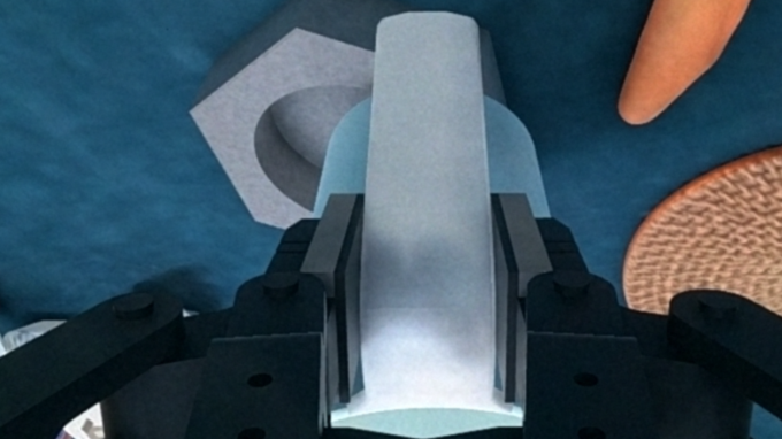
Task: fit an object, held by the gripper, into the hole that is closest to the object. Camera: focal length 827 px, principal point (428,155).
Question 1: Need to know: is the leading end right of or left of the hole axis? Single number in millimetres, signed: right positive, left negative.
23.7

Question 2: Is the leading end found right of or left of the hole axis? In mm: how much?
Right, 23.7 mm

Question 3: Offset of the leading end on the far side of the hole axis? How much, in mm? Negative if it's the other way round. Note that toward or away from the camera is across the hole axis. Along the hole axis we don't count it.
-17.4

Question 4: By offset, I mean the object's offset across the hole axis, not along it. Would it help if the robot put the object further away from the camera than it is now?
Yes

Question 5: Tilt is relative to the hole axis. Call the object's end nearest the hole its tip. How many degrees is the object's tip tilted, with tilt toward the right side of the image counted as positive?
-7°

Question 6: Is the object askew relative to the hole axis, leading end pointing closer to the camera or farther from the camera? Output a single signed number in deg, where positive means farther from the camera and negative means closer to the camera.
3

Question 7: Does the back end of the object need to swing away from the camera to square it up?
Yes

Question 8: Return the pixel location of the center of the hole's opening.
(354,162)

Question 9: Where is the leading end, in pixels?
(430,158)

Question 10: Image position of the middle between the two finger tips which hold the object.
(427,255)

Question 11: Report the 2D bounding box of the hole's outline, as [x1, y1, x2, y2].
[254, 85, 456, 226]

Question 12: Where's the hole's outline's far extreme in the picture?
(343,223)

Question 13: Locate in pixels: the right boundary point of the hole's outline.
(454,185)

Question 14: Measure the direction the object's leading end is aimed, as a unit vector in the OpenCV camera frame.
[0.00, -0.71, 0.70]

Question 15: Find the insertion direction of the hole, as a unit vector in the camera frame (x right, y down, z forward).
[0.14, -0.73, 0.67]

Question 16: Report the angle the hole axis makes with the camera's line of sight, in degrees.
49 degrees

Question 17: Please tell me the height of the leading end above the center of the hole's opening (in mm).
6.2 mm

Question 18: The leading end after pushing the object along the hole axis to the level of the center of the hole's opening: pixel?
(433,143)
